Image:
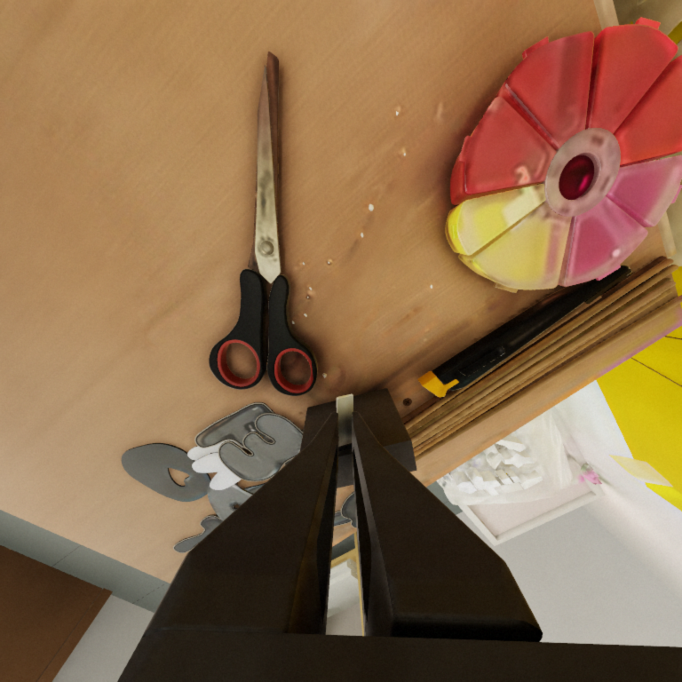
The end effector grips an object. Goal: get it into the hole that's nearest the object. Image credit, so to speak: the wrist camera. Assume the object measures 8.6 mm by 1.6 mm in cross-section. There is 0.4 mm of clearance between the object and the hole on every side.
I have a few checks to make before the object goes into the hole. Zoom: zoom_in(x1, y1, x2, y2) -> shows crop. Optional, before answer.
zoom_in(280, 370, 380, 470)
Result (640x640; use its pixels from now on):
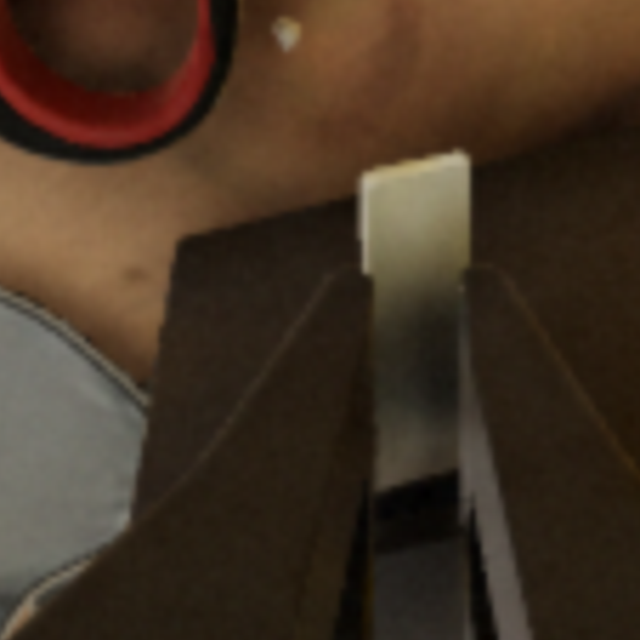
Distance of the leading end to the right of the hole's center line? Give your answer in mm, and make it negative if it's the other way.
0.8
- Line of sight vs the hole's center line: 45°
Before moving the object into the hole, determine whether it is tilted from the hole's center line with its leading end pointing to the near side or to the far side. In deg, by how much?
Far side, 4°
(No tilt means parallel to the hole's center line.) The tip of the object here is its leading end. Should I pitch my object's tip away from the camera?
No.
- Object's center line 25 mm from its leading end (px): [414, 219]
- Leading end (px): [418, 473]
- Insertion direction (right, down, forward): [0.25, 0.91, 0.33]
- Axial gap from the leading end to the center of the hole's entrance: 2.6 mm
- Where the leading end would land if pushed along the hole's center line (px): [426, 497]
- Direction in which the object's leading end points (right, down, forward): [0.02, 0.93, 0.35]
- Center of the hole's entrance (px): [417, 499]
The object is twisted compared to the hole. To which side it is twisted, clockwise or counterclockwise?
Counterclockwise
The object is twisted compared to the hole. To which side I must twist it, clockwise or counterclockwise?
Clockwise
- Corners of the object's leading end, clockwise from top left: [365, 478], [464, 453], [470, 468], [370, 493]
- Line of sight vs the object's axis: 43°
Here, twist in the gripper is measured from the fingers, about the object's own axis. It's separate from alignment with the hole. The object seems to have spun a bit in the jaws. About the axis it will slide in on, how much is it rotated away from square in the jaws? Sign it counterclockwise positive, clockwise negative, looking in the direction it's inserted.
17°
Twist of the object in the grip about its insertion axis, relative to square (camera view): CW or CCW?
CCW
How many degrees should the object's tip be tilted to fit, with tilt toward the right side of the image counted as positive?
13°
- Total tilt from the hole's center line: 13°
